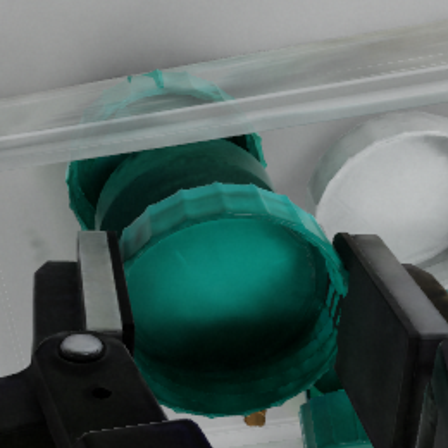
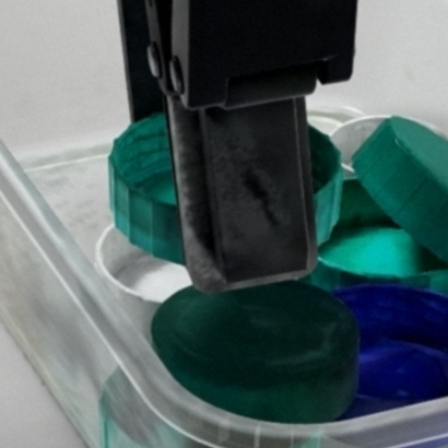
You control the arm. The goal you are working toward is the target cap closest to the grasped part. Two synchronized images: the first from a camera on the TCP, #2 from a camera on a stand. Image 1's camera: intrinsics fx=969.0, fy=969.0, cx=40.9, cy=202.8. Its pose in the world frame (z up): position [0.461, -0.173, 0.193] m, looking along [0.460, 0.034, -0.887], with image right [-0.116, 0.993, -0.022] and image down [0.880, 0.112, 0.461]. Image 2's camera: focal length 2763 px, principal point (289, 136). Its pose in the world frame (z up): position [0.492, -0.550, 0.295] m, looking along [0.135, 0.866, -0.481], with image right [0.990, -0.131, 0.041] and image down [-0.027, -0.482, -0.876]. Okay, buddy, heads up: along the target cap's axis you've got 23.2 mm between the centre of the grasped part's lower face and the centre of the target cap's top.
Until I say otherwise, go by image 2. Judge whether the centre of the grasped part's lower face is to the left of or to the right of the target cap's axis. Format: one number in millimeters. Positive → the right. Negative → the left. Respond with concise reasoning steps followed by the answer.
Leading end at (224, 217), target cap at (255, 328)
Gap along the axis ≈ 23.2 mm
Pushed straight on, it lands at (220, 328)
Its miss has a component of 35.1 px to the left
Scale that way ≈ 5.58 px/mm
Offset = 35.1 / 5.58 = 6.3 mm
Answer: -6.3

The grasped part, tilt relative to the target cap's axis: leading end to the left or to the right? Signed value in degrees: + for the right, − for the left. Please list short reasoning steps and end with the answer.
Leading end at (224, 217)
10 mm back along its center line: (226, 167)
If it were straight, that would be at (225, 167)
The difference has a component of 0.2 px to the right
At about 5.77 px/mm, that's 0.2 / 5.77 = 0.0 mm
Its tail end leans asin(0.0 / 10) = 0° that way
Answer: 0

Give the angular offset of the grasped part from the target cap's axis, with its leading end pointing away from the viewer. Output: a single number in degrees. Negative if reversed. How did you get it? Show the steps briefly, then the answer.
If it were straight, the grasped part would be seen about 60° from end-on
It's seen about 60° from end-on
Its tail end leans 60 - 60 = 0°
Answer: 0

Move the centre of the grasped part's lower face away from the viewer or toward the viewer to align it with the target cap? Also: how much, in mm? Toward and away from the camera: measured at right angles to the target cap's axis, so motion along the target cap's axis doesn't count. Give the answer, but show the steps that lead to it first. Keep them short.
Image 2: leading end at (224, 217), target cap at (255, 328)
Image 1: leading end at (216, 281), target cap at (193, 245)
Let g be the gap along the axis, d the offset away from image 2's camera, and s the offset to the right in image 2
s ≈ -6.3 mm
In image 2 it looks 19.1 mm out along the axis: 0.84 g + 0.54 d = 19.1
In image 1 it looks 2.6 mm across the axis (right is positive): 0.87 d - 0.5 s = 2.6
Solving: g = 23.1 mm, d = -0.6 mm
Answer: away, 0.6 mm
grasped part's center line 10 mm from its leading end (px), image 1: (226, 314)
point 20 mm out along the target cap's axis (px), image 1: (206, 301)
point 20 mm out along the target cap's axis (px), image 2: (259, 232)
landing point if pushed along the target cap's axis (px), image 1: (200, 217)

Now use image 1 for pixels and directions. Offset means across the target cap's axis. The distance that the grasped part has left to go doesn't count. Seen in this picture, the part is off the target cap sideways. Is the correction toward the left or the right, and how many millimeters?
Toward the left, 2.7 mm

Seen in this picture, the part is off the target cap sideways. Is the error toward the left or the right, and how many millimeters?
Toward the right, 2.7 mm
